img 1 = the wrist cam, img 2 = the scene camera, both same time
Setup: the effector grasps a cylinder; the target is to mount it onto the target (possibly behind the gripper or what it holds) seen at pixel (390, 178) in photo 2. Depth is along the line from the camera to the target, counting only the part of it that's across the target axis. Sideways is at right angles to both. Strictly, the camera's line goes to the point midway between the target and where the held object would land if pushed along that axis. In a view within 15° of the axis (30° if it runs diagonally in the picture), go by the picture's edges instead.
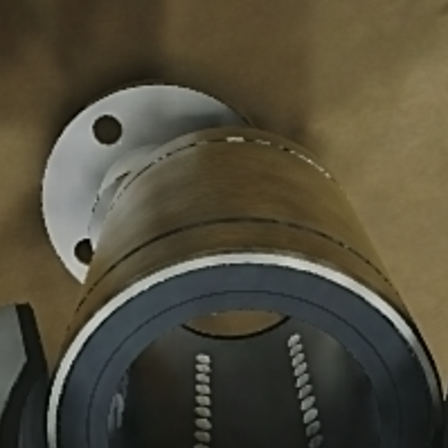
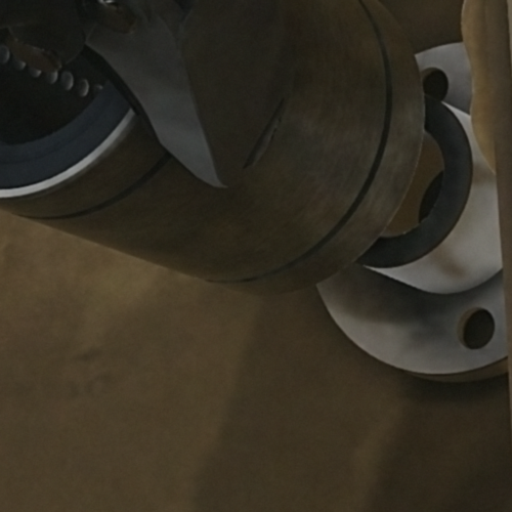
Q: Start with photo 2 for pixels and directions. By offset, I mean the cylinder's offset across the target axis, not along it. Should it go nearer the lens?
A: Yes
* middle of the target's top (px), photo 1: [156, 233]
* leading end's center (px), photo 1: [230, 254]
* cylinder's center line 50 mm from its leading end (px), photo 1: [238, 367]
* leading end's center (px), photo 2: [282, 133]
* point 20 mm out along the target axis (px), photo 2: [326, 148]
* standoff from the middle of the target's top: 10 mm
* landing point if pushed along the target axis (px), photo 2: [315, 149]
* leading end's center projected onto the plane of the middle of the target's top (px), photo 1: [228, 237]
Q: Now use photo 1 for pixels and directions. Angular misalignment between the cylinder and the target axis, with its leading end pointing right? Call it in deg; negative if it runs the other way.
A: 0
